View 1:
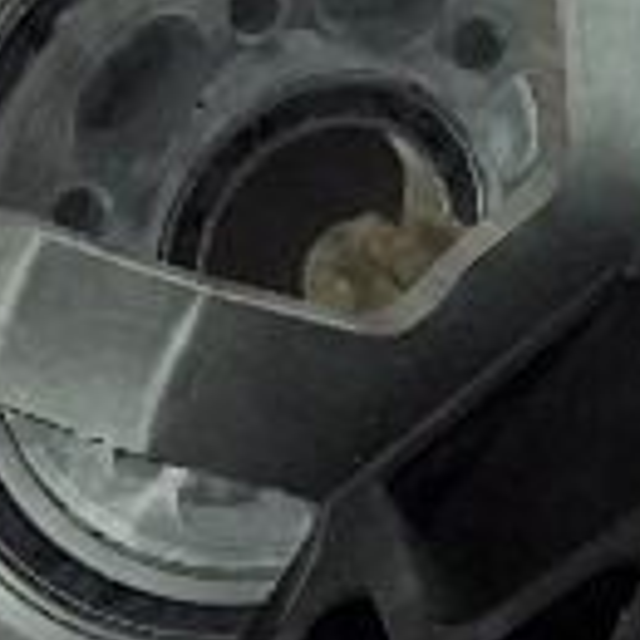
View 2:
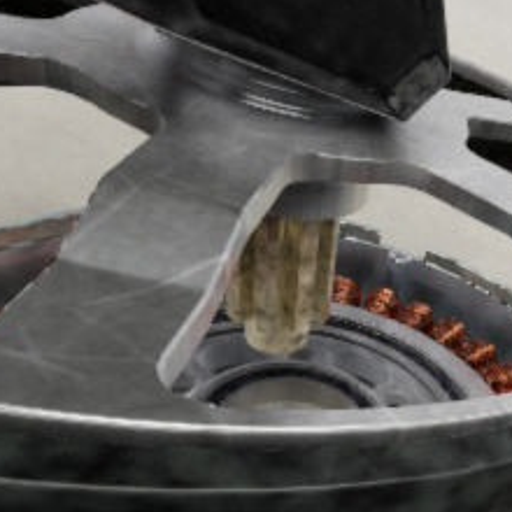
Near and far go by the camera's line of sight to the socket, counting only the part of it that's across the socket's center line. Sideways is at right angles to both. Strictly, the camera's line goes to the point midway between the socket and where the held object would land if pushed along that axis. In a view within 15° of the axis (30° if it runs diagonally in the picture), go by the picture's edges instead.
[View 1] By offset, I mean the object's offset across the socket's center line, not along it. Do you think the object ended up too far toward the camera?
Yes

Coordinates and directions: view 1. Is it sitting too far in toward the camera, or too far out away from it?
Too far in toward the camera

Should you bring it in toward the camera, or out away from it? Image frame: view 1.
Out away from it
